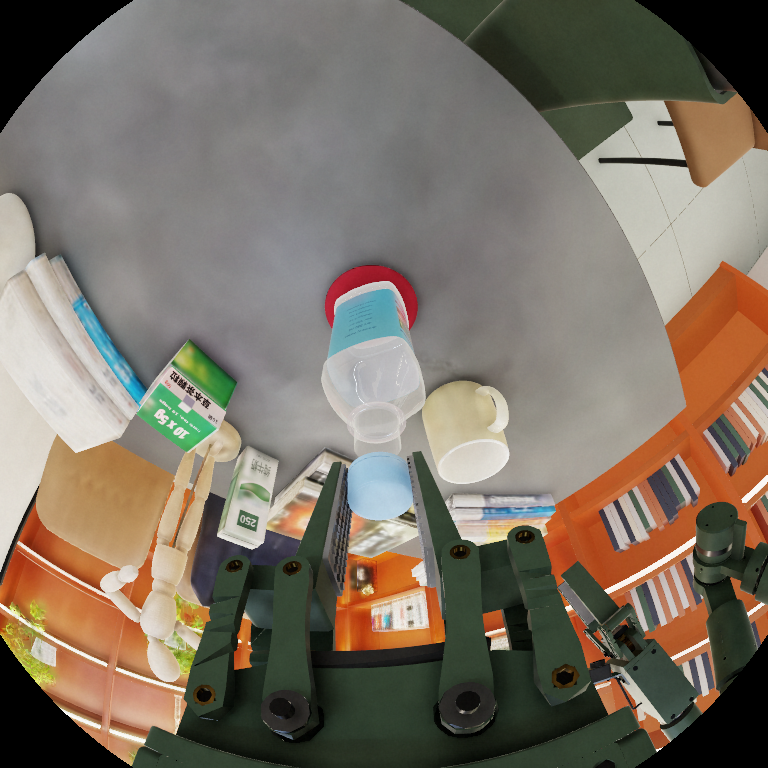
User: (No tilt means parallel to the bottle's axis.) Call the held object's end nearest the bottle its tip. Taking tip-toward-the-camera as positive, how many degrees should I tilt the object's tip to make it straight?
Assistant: 9 degrees
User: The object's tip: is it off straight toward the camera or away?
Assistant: Away, by 9°.
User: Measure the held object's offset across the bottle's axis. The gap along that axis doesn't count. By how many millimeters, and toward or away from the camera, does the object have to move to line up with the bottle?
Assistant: 4 mm toward the camera.
